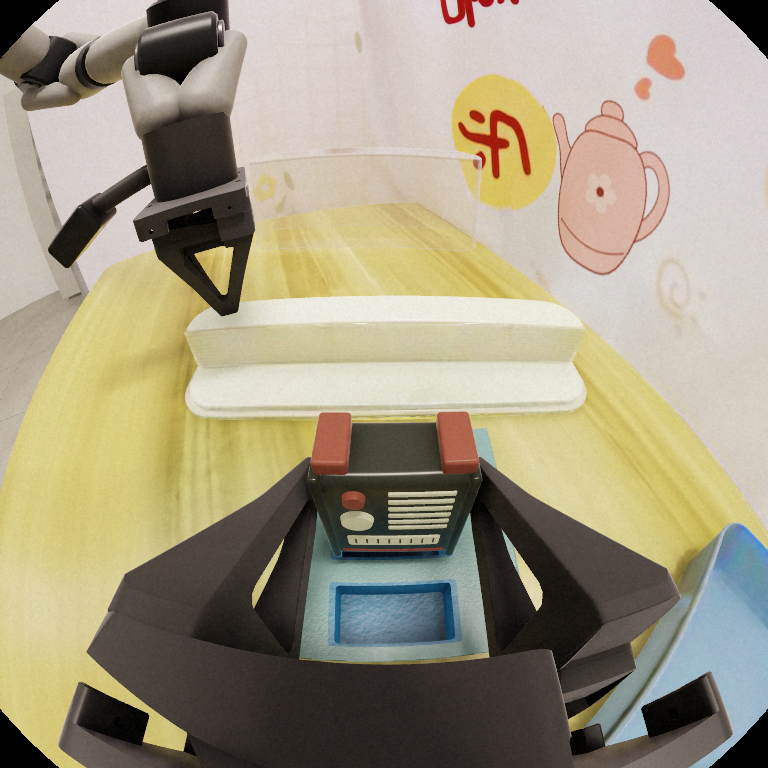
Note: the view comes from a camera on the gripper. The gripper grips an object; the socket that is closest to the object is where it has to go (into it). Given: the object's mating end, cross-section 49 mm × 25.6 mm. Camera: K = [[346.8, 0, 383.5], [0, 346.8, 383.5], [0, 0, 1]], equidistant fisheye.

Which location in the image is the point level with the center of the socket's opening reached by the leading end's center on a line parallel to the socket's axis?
x=392, y=541
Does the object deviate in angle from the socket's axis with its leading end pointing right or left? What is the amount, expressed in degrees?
1.4 deg right
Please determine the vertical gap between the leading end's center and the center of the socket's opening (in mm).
12.1
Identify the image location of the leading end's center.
x=392, y=531
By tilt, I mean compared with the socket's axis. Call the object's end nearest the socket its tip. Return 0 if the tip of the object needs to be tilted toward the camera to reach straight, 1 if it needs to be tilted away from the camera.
1
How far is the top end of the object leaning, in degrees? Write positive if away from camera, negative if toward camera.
+4.0°
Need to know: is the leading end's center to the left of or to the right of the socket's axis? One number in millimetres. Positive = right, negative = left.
+0.7
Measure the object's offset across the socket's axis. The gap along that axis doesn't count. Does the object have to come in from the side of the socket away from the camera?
No
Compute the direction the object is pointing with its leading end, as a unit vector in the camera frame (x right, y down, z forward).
[0.01, 0.76, 0.65]
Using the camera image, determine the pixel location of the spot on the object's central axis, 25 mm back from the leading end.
x=393, y=503
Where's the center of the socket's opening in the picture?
x=391, y=530
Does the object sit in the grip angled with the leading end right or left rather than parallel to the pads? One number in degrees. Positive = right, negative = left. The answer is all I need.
+0.2
